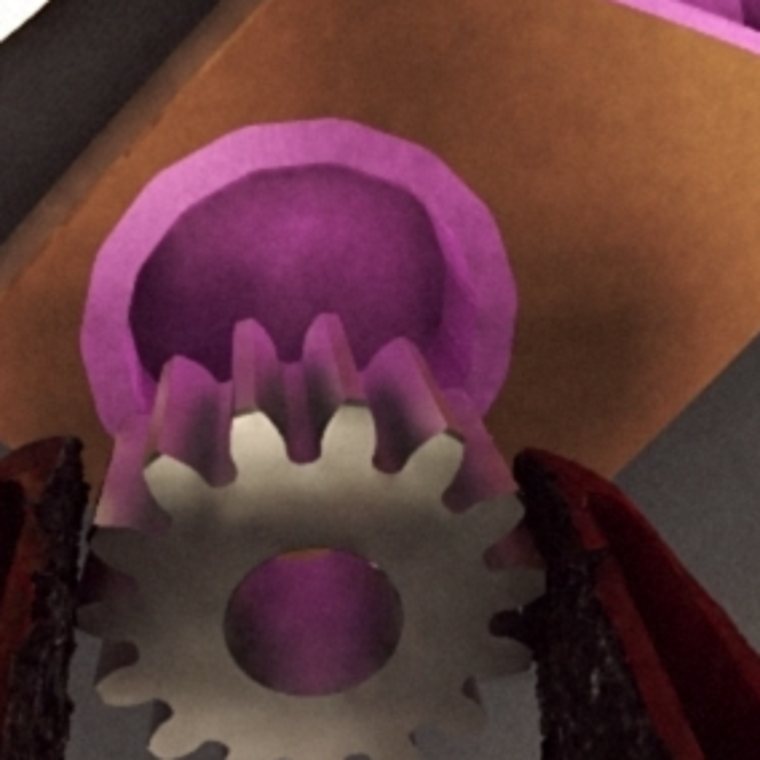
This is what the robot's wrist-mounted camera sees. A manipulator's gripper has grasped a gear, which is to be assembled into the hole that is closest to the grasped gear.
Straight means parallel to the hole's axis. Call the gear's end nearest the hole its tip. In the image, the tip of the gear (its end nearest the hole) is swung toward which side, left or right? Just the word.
right

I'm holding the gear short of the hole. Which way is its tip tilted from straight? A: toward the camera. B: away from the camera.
B

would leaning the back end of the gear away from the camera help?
yes

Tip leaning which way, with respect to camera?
Away from the camera.

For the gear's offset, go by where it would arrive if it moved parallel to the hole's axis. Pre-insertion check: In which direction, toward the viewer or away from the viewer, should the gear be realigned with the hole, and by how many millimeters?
Toward the viewer, 7 mm

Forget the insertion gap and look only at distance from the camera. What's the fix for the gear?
Move it toward the camera.

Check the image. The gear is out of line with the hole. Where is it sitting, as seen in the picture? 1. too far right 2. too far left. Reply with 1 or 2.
2

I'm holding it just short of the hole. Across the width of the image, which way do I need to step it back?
To the right.

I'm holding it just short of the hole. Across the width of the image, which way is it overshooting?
To the left.
